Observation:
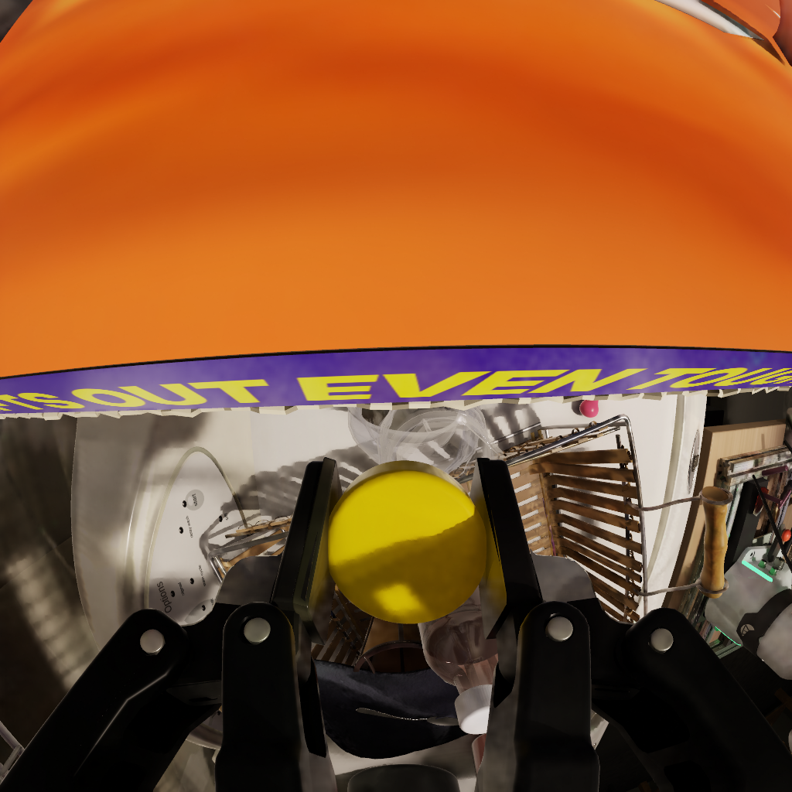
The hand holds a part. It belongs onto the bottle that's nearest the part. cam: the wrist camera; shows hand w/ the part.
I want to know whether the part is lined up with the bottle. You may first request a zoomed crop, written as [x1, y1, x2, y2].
[250, 350, 560, 660]
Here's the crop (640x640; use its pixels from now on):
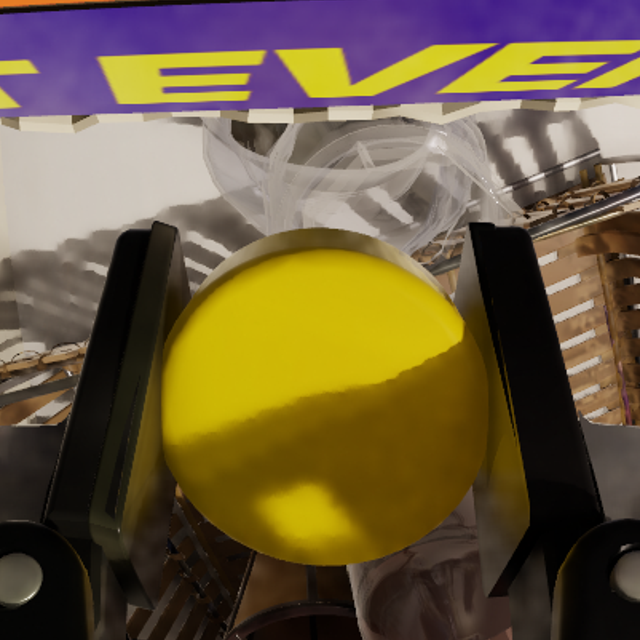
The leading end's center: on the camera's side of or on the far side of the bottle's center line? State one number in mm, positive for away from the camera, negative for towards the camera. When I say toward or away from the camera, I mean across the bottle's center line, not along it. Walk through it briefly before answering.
Leading end at [323, 375], bottle at [417, 264]
Gap along the axis ≈ 11.4 mm
Pushed straight on, it lands at [318, 335]
Its miss has a component of 41.3 px away from the camera
Scale that way ≈ 7.02 px/mm
Offset = 41.3 / 7.02 = 5.9 mm
So: 5.9
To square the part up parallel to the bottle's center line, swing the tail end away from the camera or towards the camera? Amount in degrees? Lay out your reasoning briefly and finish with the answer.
Leading end at [323, 375]
10 mm back along its center line: [323, 401]
If it were straight, that would be at [328, 419]
The difference has a component of 17.5 px towards the camera
At about 7.96 px/mm, that's 17.5 / 7.96 = 2.2 mm
Its tail end leans asin(2.2 / 10) = 13° that way, so its leading end points away from the camera
So: Away, 13°
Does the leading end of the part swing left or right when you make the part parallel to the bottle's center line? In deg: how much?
0°
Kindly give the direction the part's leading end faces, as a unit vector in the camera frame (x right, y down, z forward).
[0.03, 0.07, 1.00]
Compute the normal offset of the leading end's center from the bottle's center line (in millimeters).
15.9 mm
